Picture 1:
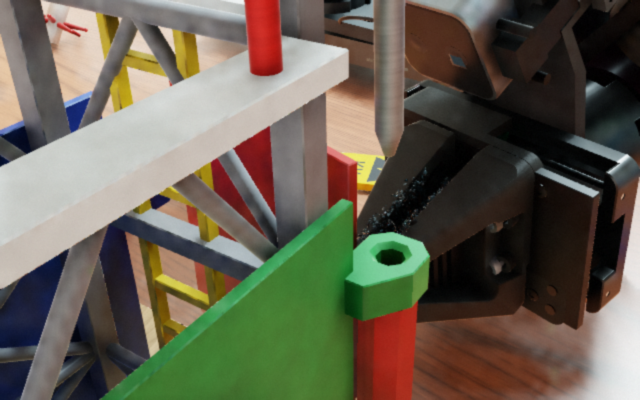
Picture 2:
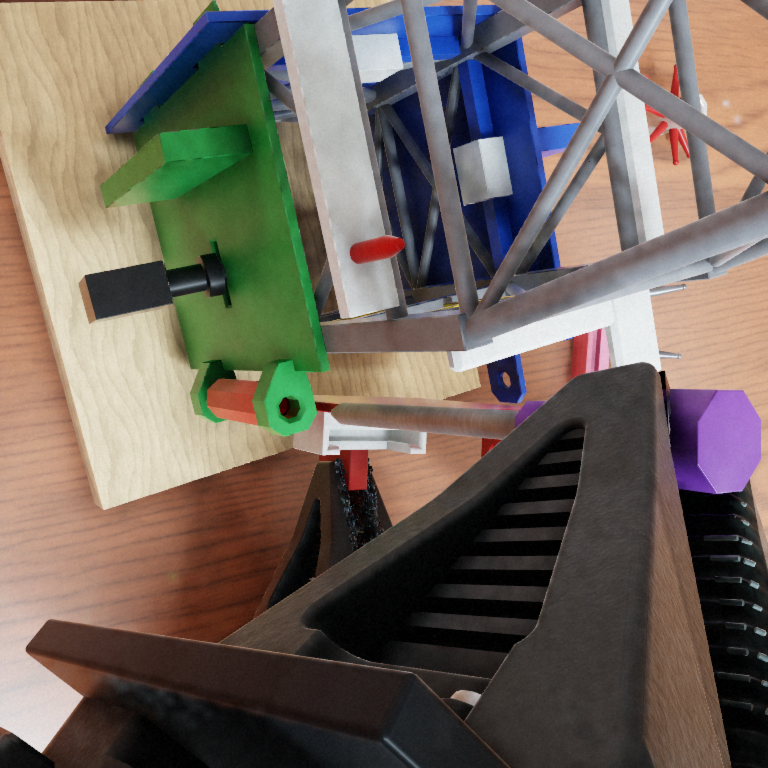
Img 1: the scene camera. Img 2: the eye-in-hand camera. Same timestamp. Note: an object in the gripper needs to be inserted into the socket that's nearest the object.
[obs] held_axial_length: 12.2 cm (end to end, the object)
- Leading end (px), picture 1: (389, 155)
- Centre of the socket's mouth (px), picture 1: (390, 253)
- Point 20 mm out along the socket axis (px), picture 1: (393, 177)
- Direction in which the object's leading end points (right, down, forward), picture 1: [0.05, 0.85, 0.53]
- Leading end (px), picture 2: (333, 412)
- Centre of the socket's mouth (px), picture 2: (291, 407)
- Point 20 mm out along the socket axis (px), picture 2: (321, 411)
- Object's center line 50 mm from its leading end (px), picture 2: (440, 420)
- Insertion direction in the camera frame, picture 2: [-0.51, -0.03, 0.86]
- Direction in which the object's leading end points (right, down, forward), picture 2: [-0.53, 0.00, 0.85]
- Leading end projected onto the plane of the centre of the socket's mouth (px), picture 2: (296, 408)
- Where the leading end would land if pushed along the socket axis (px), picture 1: (386, 250)
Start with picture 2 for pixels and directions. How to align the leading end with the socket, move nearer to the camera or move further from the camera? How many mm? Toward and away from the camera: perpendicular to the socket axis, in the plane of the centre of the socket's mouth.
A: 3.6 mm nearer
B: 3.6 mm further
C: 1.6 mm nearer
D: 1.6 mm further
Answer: C
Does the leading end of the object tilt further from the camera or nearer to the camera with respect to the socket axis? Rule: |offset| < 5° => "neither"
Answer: neither
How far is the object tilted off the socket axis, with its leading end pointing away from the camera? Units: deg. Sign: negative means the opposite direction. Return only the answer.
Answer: -1
